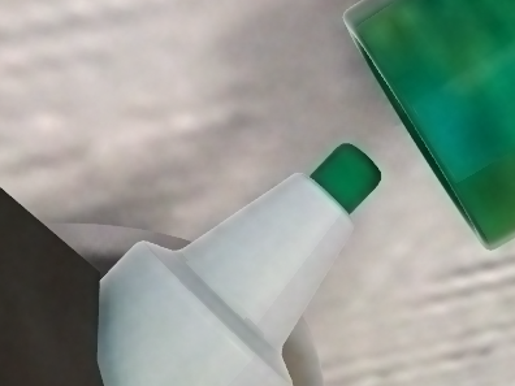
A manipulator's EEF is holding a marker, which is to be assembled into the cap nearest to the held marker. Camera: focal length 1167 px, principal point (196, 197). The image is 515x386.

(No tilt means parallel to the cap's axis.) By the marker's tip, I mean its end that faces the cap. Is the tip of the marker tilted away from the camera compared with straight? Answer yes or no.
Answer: yes
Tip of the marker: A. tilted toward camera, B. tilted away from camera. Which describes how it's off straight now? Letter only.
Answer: B
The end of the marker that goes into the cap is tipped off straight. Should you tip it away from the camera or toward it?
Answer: toward
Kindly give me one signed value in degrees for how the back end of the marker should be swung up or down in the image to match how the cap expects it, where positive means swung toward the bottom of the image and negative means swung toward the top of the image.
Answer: -15°
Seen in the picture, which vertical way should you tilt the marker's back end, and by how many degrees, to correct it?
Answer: Up, 15°
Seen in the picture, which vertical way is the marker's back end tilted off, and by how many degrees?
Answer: Down, 15°
